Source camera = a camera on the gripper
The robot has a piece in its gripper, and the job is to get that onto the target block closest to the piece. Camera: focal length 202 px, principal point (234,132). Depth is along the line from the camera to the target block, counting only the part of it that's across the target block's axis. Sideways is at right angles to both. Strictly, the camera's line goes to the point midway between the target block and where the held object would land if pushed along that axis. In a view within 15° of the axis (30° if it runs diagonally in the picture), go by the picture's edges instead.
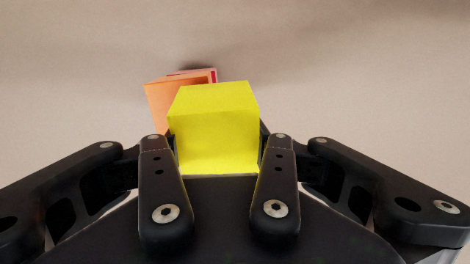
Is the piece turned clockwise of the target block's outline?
Yes.
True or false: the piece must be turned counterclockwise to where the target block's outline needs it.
True
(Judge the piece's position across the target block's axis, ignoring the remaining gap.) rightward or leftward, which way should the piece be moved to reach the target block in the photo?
leftward
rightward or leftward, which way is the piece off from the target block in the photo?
rightward
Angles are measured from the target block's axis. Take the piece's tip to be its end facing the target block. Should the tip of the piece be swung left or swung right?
It should be swung right.
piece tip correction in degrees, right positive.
4.0
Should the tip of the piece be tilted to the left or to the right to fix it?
The tip should be tilted to the right.
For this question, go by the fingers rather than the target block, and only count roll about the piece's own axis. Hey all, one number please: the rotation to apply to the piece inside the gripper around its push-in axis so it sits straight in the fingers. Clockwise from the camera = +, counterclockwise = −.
6.2°
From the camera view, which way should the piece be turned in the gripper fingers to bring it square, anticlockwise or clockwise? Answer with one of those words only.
clockwise
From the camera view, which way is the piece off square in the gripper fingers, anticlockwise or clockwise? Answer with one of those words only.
anticlockwise
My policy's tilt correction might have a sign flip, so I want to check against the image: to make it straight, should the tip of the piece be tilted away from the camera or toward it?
The tip should be tilted away from the camera.
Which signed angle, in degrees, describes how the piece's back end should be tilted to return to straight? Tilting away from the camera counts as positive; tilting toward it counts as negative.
-8.9°
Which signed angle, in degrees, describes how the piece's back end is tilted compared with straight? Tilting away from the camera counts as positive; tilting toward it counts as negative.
+8.9°
